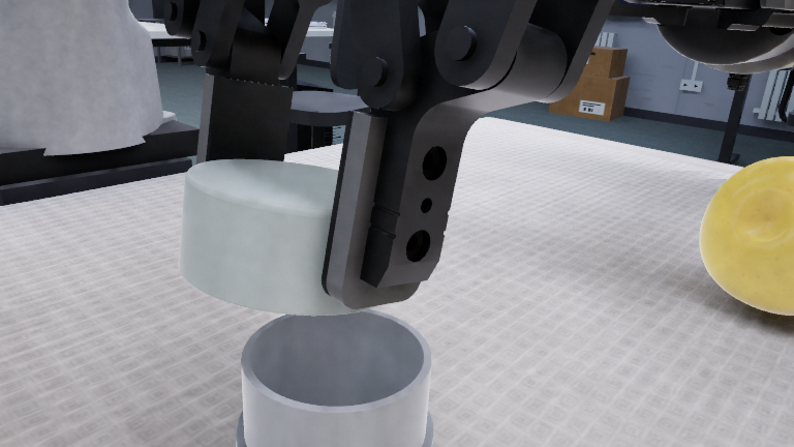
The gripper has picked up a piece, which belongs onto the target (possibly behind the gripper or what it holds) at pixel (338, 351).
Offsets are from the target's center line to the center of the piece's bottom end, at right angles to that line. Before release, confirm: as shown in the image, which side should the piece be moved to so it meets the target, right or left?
Right
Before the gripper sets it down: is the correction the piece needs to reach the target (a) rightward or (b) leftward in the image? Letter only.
a
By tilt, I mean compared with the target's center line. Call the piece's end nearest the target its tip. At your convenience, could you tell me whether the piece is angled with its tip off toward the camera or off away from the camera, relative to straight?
Toward
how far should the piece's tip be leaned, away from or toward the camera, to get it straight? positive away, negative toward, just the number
+6°
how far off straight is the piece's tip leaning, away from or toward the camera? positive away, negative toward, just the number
-6°
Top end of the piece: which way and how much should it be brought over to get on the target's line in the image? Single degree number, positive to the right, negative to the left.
-7°
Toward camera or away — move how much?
10 mm toward the camera.
